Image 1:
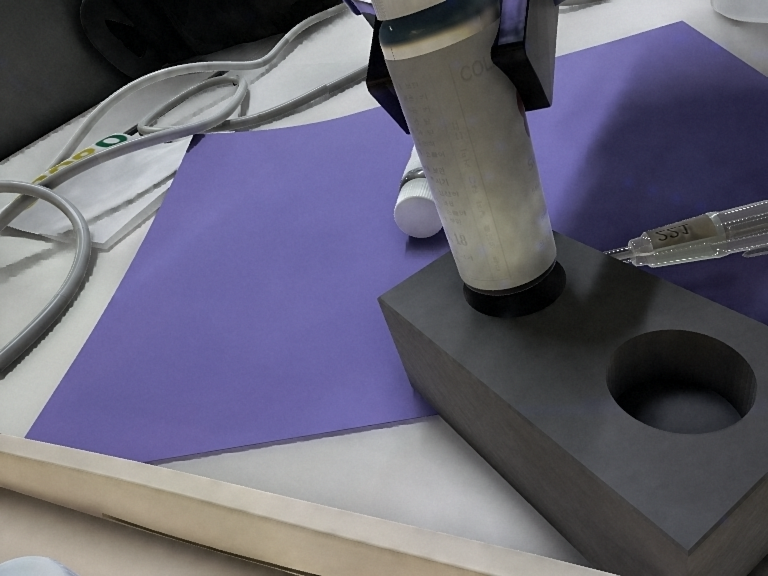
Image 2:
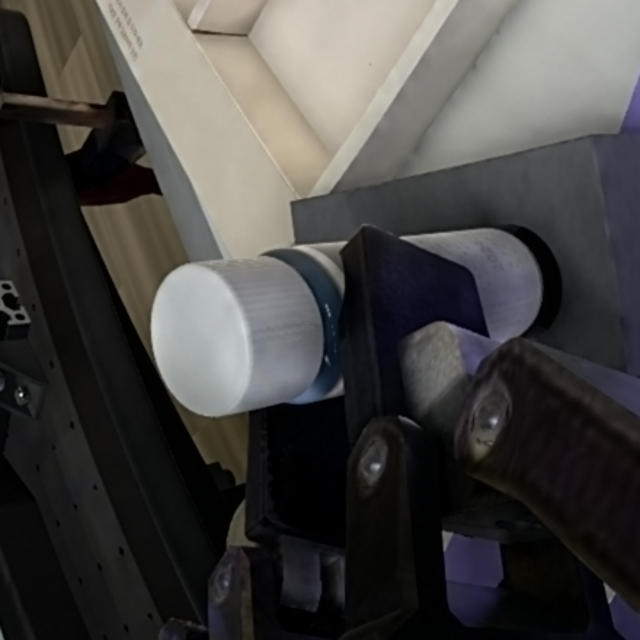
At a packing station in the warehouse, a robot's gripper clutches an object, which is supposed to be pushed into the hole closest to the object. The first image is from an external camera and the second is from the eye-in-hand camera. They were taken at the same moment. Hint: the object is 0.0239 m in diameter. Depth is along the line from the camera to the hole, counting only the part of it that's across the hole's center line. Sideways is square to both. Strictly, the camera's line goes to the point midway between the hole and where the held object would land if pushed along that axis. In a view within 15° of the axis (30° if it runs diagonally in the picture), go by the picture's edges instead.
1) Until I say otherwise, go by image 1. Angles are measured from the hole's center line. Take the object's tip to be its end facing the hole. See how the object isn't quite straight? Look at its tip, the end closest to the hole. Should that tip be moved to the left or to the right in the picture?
Left
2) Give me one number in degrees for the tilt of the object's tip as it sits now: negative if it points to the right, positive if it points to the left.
-4.4°
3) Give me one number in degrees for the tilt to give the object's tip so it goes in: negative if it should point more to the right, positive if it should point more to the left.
+4.4°
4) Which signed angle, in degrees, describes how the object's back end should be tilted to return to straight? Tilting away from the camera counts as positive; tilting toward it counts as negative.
-4.1°
